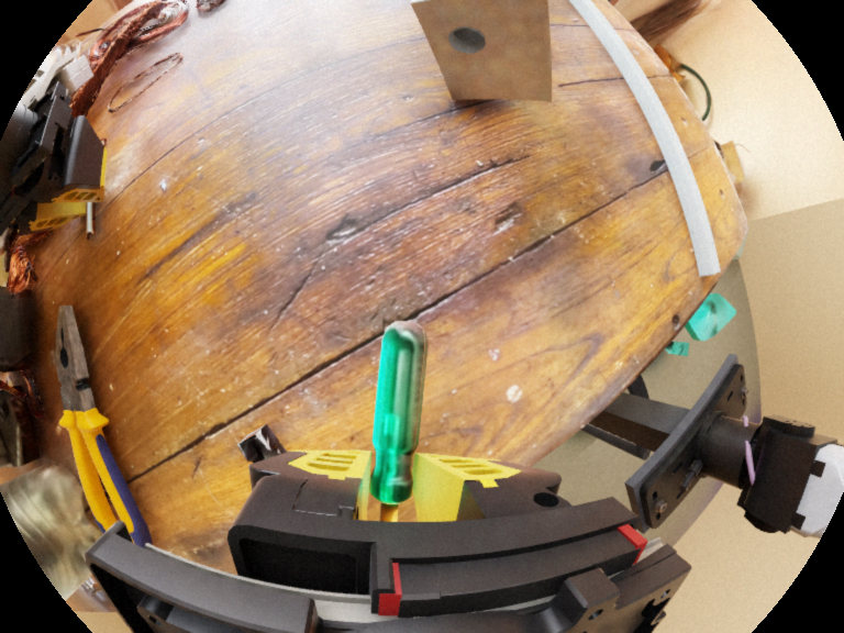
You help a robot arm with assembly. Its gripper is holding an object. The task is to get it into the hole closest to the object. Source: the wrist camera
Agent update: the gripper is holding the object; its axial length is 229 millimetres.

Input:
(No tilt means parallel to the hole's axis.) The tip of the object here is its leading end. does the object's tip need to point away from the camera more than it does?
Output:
no
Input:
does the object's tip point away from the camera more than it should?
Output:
yes
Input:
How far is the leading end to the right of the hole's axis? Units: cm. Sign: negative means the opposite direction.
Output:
-0.01
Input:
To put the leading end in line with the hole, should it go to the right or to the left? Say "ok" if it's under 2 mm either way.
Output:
ok
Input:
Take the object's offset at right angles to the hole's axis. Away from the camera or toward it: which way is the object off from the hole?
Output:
away
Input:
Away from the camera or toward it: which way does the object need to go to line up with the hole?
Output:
toward
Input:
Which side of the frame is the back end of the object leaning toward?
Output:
Right
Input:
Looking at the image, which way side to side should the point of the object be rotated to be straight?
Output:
Right
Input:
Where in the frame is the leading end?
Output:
[407, 322]
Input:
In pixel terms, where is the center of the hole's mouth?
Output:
[466, 40]
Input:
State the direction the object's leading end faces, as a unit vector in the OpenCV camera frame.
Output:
[0.10, -0.98, 0.17]
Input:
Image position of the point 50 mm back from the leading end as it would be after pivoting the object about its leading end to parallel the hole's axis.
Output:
[384, 439]
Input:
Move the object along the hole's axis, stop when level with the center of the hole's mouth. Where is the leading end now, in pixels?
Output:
[464, 48]
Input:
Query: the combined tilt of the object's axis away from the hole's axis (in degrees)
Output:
8.7°
